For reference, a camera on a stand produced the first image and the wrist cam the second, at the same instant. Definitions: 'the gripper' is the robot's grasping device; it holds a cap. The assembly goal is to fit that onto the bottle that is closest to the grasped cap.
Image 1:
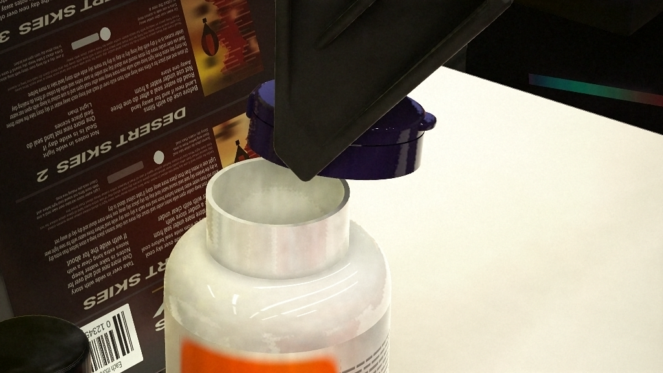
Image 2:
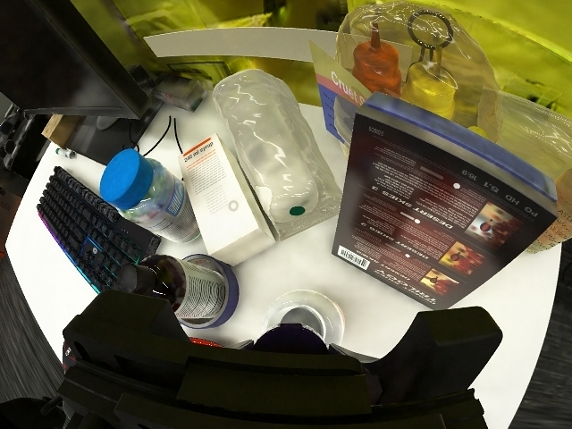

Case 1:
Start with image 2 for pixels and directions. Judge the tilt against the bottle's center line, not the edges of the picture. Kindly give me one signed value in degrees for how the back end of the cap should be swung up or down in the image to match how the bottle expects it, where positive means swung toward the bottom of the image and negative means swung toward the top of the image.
-5°

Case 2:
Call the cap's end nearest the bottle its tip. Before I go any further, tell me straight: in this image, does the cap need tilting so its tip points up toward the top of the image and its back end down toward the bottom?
No

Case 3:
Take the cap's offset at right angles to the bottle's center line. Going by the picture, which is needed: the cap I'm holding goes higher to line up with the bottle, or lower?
higher

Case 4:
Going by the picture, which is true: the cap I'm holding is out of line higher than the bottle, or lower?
lower

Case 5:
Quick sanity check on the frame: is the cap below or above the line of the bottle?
Below

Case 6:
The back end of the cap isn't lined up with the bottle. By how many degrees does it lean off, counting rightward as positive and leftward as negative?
+12°
